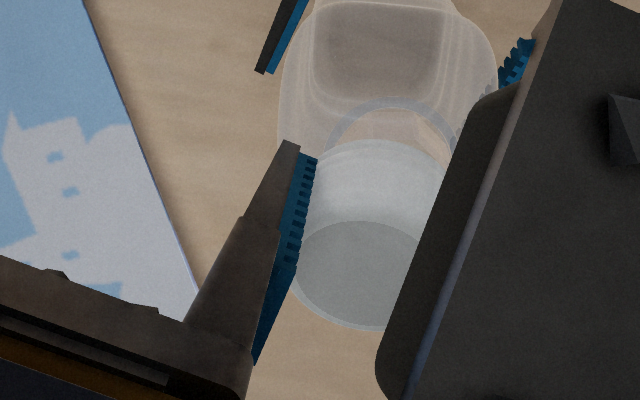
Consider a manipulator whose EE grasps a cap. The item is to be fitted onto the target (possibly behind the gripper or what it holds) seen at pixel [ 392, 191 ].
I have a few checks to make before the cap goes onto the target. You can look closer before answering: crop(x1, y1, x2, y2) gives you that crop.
crop(240, 30, 520, 310)
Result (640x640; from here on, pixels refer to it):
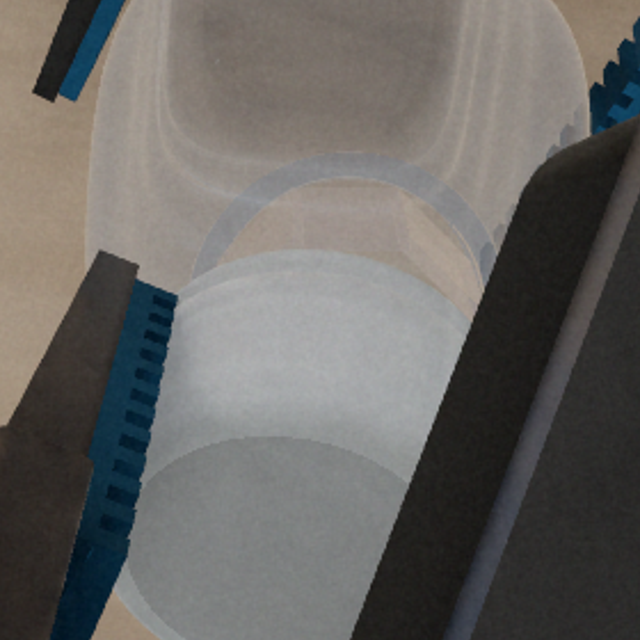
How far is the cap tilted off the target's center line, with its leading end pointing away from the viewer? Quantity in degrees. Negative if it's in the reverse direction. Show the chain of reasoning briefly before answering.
Leading end at (318, 389)
20 mm back along its center line: (290, 547)
If it were straight, that would be at (324, 483)
The difference has a component of 67.8 px away from the viewer
At about 11.65 px/mm, that's 67.8 / 11.65 = 5.8 mm
Its tail end leans asin(5.8 / 20) = 17° that way, so its leading end points toward the viewer
So: -17
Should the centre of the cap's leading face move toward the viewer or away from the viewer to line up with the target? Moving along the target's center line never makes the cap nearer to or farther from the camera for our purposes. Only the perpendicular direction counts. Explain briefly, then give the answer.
Leading end at (318, 389), target at (348, 369)
Gap along the axis ≈ 10.5 mm
Pushed straight on, it lands at (316, 349)
Its miss has a component of 22.8 px toward the viewer
Scale that way ≈ 10.06 px/mm
Offset = 22.8 / 10.06 = 2.3 mm
So: Away
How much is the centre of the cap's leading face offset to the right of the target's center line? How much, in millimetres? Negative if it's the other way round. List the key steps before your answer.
Leading end at (318, 389), target at (348, 369)
Gap along the axis ≈ 10.5 mm
Pushed straight on, it lands at (316, 349)
Its miss has a component of 30.3 px to the left
Scale that way ≈ 10.76 px/mm
Offset = 30.3 / 10.76 = 2.8 mm
So: -2.8
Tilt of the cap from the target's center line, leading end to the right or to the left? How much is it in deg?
9° right
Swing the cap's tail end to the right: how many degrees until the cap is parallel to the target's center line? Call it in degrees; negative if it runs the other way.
9
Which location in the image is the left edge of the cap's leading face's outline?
(142, 386)
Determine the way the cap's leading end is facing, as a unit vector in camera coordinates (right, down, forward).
[0.17, -0.62, 0.76]
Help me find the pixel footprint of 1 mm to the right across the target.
10.8
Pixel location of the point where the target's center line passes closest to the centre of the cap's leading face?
(353, 411)
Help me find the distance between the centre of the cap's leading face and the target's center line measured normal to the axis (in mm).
3.6
